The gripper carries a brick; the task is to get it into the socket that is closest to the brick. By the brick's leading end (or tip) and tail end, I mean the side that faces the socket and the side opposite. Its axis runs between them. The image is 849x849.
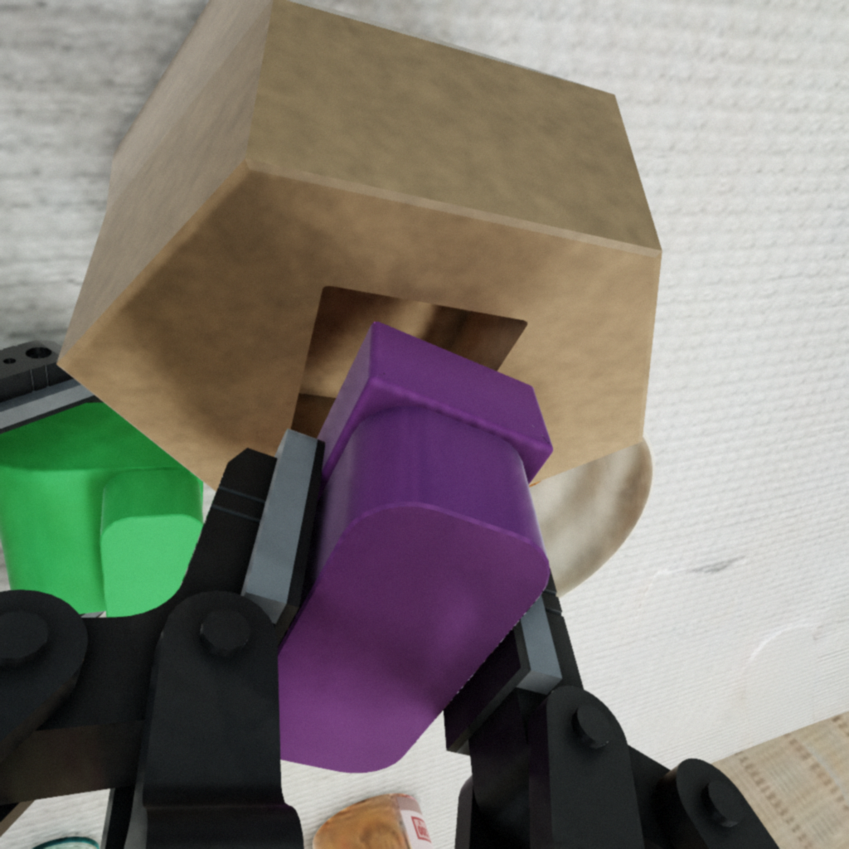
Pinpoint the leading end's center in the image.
[382, 485]

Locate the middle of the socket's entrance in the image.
[383, 409]

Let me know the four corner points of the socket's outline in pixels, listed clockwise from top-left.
[323, 284], [530, 321], [421, 486], [280, 472]

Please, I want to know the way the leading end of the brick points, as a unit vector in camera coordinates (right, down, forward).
[-0.04, -0.57, 0.82]

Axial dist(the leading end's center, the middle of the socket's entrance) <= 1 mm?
No

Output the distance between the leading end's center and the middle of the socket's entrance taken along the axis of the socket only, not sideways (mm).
17.7

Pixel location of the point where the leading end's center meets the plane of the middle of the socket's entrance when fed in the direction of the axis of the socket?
[383, 408]

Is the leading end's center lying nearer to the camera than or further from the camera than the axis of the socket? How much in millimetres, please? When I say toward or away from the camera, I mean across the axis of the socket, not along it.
0.6 mm nearer

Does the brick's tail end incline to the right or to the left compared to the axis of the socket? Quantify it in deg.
1° left

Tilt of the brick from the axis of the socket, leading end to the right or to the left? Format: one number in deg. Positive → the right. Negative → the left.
1

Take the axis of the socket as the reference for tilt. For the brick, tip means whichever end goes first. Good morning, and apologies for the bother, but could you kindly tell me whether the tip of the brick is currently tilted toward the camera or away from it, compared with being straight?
Away

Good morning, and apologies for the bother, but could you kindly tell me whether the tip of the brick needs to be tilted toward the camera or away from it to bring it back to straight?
Toward

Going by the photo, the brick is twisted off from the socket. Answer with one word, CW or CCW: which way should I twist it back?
CCW

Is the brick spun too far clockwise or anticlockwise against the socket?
clockwise
